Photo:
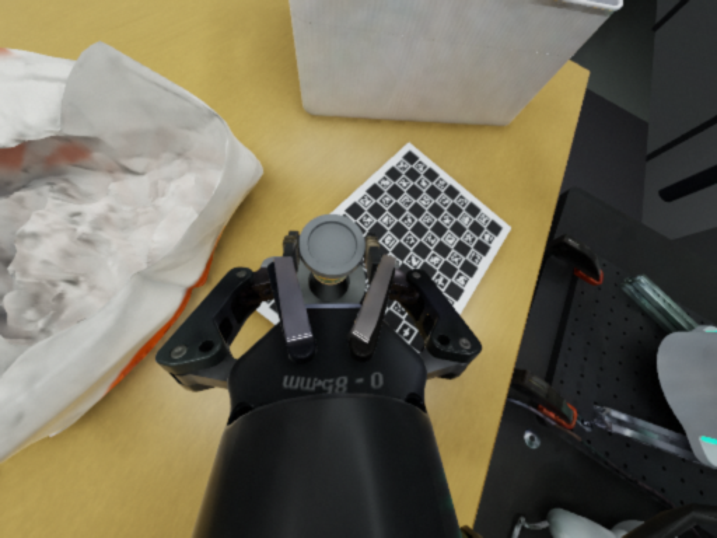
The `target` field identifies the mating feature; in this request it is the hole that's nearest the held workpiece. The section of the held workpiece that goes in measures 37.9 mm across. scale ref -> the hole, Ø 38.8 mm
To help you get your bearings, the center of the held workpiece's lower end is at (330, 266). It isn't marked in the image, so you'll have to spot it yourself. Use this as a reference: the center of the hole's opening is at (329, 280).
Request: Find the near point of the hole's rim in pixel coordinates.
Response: (325, 300)
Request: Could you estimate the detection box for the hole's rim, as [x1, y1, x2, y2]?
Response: [308, 261, 349, 301]
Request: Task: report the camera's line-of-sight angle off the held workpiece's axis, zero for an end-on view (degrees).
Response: 18
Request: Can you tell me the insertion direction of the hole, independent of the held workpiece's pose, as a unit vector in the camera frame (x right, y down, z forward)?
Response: [-0.16, 0.30, 0.94]
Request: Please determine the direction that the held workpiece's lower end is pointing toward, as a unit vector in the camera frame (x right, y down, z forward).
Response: [-0.14, 0.30, 0.94]
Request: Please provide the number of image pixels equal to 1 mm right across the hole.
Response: 1.1
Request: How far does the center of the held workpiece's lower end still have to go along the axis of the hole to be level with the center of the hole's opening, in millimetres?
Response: Can't tell exactly from nearly end-on: probably 0 to 5 mm. A side view would settle it.
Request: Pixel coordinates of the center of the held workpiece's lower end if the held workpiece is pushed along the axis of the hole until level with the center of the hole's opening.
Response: (330, 267)
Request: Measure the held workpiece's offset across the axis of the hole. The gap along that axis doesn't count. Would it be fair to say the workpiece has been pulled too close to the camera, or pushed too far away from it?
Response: pushed
